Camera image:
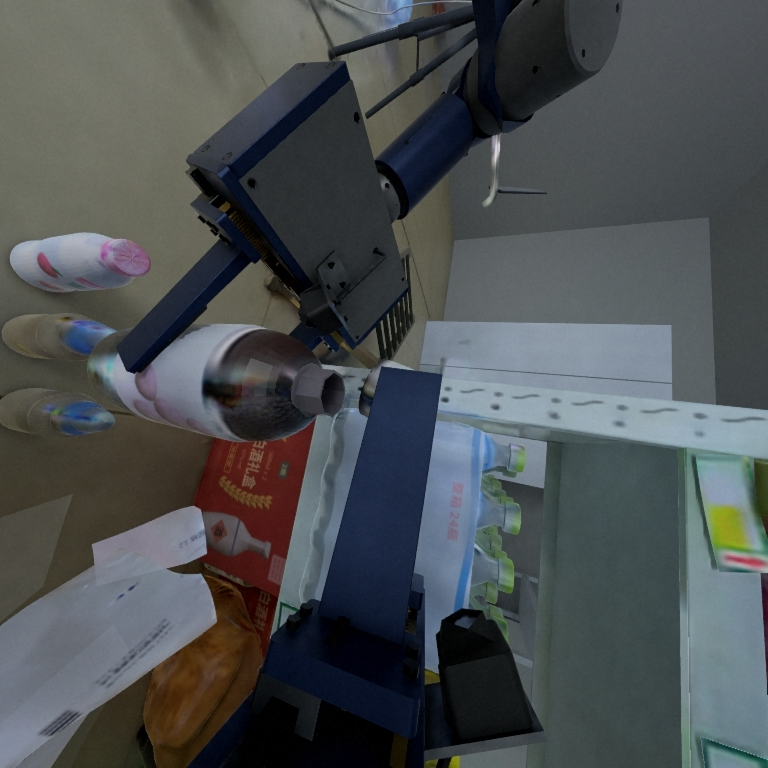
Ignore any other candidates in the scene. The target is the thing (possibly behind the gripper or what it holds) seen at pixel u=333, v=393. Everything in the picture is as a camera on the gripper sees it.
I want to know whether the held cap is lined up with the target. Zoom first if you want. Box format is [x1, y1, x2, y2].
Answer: [290, 320, 420, 450]
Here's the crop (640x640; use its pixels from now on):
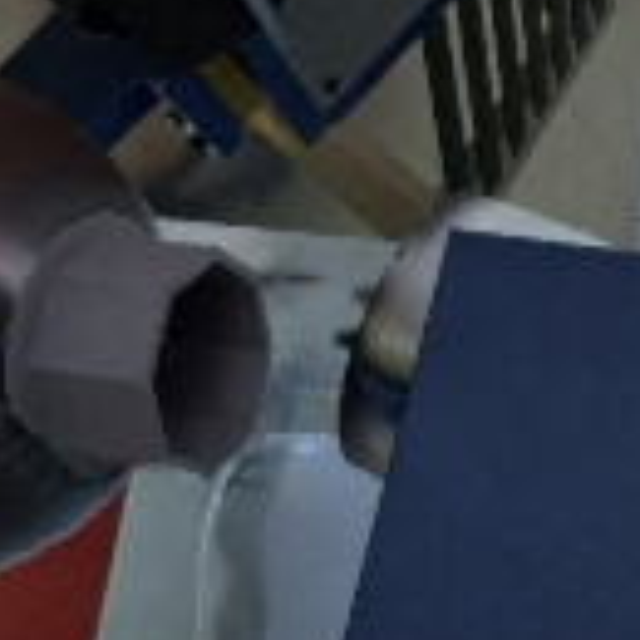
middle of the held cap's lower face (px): x=420, y=331
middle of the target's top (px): x=214, y=364
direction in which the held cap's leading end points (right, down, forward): [-0.87, -0.37, 0.33]
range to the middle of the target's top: 14.4 cm
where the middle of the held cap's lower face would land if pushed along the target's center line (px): x=224, y=308
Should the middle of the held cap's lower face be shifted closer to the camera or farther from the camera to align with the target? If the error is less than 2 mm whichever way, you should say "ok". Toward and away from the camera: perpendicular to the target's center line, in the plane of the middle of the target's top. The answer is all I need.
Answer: ok
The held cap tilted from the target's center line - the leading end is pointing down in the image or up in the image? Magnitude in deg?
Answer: 16° up
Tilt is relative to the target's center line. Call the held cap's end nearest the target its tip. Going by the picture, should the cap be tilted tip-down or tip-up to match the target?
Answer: tip-down
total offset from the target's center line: 6.3 mm
